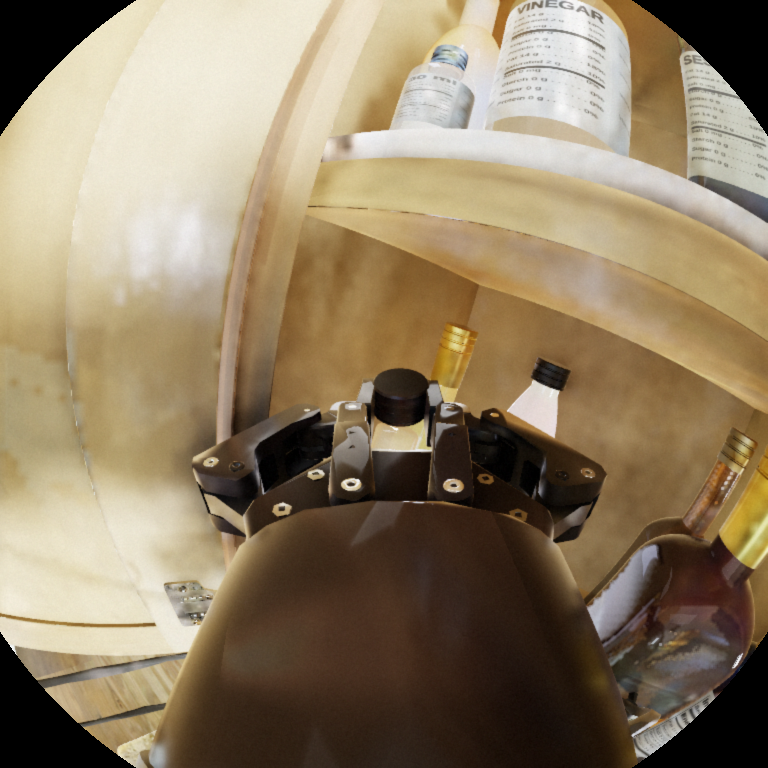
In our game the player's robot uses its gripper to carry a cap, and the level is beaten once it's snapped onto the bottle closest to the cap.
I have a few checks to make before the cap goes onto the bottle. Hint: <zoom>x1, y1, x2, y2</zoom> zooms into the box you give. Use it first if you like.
<zoom>340, 380, 450, 490</zoom>
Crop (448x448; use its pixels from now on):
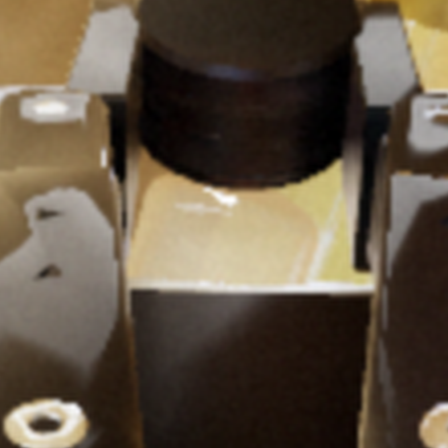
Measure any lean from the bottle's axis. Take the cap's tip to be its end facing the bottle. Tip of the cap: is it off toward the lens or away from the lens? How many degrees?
Away from the lens, 15°
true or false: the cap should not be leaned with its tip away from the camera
true
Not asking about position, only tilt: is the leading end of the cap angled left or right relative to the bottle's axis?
Right
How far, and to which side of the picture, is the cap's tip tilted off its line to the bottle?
12° to the right
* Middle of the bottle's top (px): [233, 215]
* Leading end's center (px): [244, 120]
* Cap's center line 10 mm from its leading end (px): [246, 59]
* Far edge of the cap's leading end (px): [257, 59]
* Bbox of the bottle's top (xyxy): [147, 170, 318, 264]
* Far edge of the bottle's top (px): [244, 178]
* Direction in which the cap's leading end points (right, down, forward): [0.00, 0.84, 0.54]
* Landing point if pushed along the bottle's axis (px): [216, 211]
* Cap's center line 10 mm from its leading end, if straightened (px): [264, 53]
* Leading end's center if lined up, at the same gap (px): [261, 124]
